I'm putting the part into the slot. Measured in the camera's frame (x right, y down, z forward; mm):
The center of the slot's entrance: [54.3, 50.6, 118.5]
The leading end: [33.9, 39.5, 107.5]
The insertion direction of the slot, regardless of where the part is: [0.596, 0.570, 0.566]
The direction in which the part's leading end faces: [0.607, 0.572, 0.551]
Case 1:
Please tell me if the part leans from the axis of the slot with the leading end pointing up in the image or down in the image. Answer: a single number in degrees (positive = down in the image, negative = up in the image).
1

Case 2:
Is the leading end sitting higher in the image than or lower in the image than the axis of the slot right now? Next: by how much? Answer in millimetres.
0.0 mm

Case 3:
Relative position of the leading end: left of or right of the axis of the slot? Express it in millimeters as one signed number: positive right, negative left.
-7.2

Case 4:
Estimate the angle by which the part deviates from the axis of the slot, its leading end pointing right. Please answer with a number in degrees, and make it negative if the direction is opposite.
1
